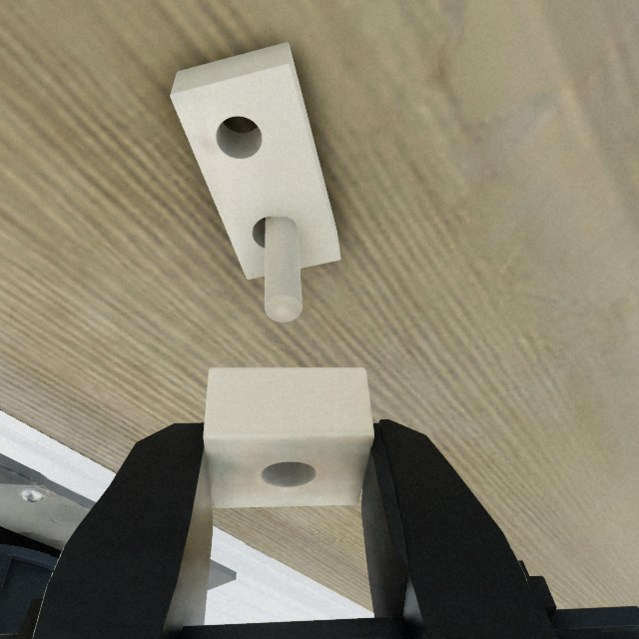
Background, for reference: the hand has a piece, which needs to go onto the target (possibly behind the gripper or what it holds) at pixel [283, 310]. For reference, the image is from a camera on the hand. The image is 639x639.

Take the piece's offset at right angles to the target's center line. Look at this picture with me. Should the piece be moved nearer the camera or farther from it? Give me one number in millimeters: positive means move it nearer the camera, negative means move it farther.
-1 mm
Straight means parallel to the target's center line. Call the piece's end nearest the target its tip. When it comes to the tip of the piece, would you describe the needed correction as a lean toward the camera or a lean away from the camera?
Away
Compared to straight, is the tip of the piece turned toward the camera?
Yes
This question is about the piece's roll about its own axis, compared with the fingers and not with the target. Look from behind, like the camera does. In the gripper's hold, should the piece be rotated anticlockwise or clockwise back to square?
It should be rotated anticlockwise by 2 degrees.
